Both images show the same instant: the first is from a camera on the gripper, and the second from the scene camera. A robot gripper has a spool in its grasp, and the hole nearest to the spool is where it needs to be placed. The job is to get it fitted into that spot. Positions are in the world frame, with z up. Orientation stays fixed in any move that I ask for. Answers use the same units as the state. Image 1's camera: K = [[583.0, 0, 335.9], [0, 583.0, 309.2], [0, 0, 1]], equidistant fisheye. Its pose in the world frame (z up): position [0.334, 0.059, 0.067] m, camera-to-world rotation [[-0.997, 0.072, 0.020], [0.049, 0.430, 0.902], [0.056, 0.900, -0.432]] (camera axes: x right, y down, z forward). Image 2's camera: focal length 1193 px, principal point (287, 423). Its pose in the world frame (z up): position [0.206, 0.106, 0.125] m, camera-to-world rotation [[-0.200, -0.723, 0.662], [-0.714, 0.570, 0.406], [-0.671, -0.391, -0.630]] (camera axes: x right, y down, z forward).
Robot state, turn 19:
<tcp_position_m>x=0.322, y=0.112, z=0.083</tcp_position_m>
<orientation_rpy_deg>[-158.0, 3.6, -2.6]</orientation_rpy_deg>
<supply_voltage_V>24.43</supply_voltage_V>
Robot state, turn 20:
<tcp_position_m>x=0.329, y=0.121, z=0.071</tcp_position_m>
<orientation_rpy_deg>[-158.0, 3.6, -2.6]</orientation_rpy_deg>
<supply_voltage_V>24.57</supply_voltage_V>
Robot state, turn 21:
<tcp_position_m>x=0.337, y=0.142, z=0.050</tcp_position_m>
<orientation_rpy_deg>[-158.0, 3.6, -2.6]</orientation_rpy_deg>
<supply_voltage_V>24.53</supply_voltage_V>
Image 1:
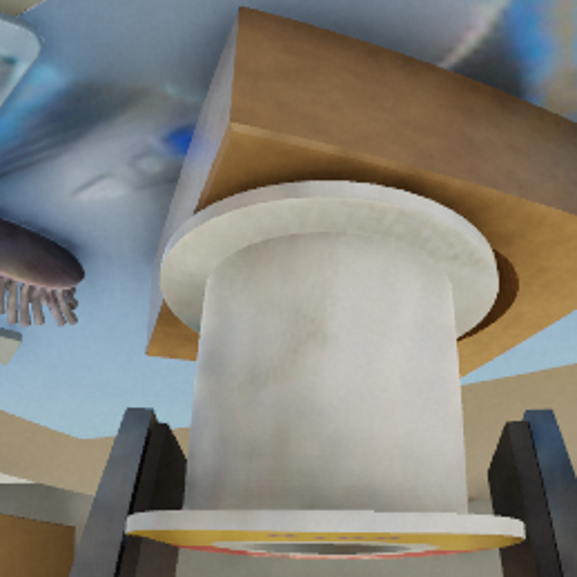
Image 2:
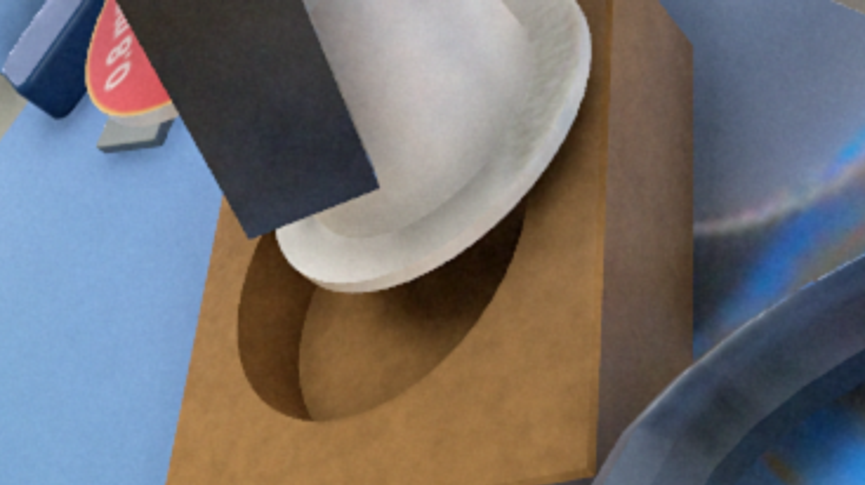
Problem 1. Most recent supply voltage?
24.53 V

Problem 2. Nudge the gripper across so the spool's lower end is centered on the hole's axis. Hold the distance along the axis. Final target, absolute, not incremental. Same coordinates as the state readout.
x=0.329, y=0.157, z=0.050

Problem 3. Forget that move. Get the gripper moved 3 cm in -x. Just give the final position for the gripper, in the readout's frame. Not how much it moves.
x=0.307, y=0.142, z=0.050
